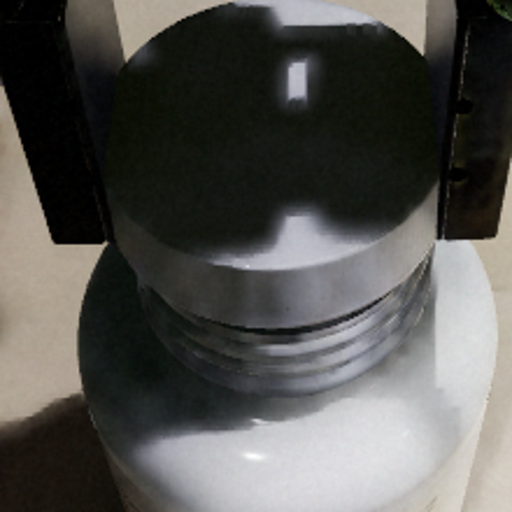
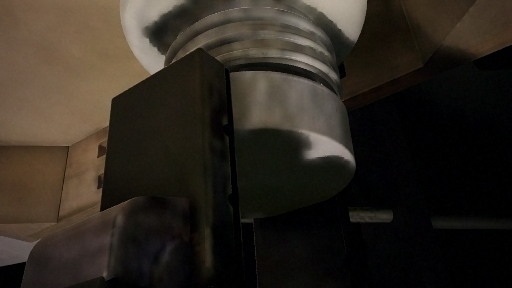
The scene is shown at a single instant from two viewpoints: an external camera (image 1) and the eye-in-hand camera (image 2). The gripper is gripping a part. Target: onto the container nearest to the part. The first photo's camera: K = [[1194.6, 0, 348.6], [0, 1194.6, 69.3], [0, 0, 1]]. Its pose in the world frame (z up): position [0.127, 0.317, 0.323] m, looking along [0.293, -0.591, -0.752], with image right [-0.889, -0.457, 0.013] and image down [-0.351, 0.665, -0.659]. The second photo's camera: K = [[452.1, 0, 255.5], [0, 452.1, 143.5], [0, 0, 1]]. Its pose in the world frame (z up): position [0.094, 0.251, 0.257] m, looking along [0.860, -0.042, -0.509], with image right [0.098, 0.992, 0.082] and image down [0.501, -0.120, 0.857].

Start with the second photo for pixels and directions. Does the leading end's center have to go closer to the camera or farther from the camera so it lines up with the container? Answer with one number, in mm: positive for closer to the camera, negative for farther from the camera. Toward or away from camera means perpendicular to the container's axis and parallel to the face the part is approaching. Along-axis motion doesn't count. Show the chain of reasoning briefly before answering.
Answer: The second photo: leading end at [248, 132], container at [255, 117]
The first photo: leading end at [278, 179], container at [284, 206]
Let g be the gap along the axis, d the offset away from the second photo's camera, and s the offset to the right in the second photo
s ≈ -1.5 mm
In the second photo it looks 2.9 mm out along the axis: 0.83 g + 0.56 d + 0.01 s = 2.9
In the first photo it looks -0.5 mm across the axis (right is positive): -0.82 d - 0.57 s = -0.5
Solving: g = 2.4 mm, d = 1.7 mm
Answer: +1.7
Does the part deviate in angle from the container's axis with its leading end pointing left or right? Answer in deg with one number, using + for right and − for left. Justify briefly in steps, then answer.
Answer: Leading end at [248, 132]
10 mm back along its center line: [252, 177]
If it were straight, that would be at [252, 176]
The difference has a component of 0.7 px left
At about 5.21 px/mm, that's 0.7 / 5.21 = 0.1 mm
Its tail end leans asin(0.1 / 10) = 1° that way, so its leading end points right
Answer: +1
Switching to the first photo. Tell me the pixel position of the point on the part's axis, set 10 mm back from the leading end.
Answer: [274, 125]
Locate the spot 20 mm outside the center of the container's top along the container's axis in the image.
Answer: [278, 97]
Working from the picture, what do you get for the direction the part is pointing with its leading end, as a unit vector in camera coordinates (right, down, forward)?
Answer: [-0.01, 0.67, 0.74]
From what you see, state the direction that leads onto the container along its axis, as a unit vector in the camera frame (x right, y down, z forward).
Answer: [-0.01, 0.66, 0.75]
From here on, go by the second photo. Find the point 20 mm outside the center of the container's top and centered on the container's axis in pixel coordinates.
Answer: [264, 209]
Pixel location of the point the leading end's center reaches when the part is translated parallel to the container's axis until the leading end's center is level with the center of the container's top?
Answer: [248, 123]
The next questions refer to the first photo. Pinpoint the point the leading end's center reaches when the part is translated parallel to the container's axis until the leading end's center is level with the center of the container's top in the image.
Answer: [278, 191]
